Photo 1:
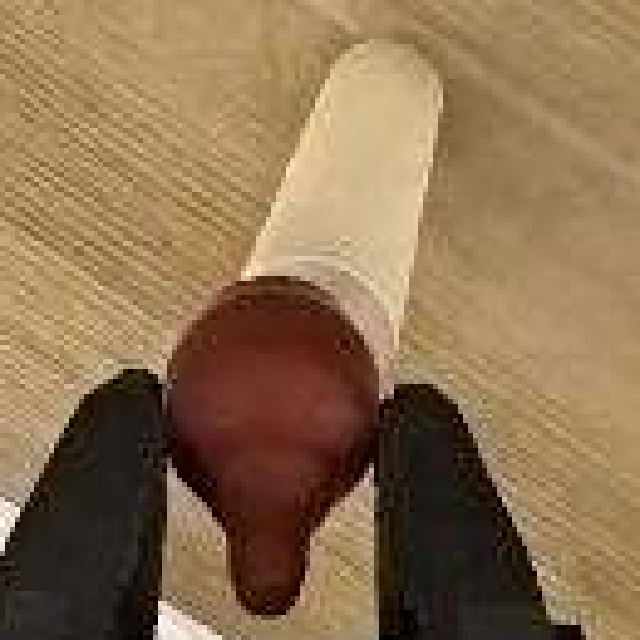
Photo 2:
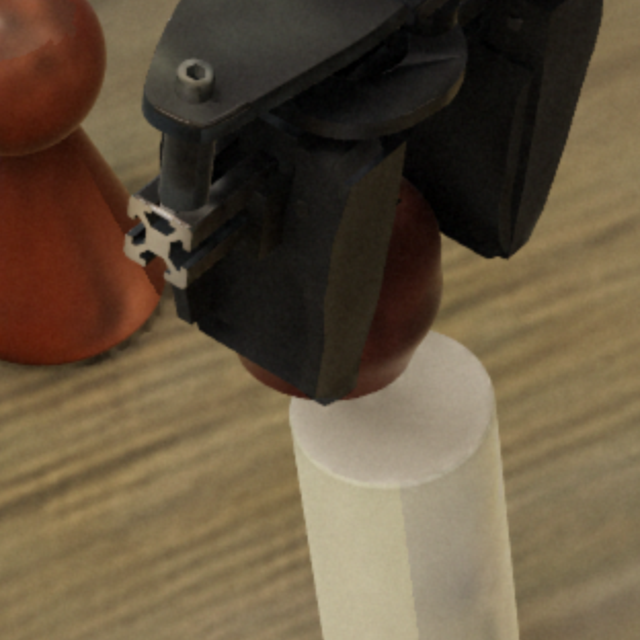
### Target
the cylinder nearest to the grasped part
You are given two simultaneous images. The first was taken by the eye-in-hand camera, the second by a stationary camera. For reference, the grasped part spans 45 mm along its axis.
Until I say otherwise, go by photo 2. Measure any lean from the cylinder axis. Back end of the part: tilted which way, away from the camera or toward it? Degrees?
Away from the camera, 9°

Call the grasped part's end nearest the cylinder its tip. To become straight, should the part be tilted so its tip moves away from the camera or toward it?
It should be tilted so its tip moves away from the camera.

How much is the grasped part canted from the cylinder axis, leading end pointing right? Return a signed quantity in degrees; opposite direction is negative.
-8

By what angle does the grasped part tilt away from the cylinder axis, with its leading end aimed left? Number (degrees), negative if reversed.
8

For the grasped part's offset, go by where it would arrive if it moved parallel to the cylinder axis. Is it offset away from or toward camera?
Away

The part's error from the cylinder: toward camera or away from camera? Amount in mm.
Away from camera, 2.3 mm.

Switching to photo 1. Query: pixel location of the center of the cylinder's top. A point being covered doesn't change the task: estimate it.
(312, 329)

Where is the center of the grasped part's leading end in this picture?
(273, 338)

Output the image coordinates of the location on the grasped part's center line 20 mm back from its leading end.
(271, 437)

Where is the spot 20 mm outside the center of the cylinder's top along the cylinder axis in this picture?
(286, 416)

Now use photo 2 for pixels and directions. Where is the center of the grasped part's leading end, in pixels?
(323, 342)

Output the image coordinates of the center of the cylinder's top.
(391, 402)

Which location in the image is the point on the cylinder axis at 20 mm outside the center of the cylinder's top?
(380, 312)

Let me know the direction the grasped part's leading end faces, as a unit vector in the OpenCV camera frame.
[-0.04, 0.77, 0.64]

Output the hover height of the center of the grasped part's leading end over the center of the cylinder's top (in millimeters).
12.4

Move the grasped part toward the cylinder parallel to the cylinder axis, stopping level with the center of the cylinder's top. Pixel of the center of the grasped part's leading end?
(331, 397)

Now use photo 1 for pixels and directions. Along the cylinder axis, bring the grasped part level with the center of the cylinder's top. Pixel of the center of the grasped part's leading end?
(290, 289)

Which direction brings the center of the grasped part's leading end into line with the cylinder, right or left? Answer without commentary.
Right

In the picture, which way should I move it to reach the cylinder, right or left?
right
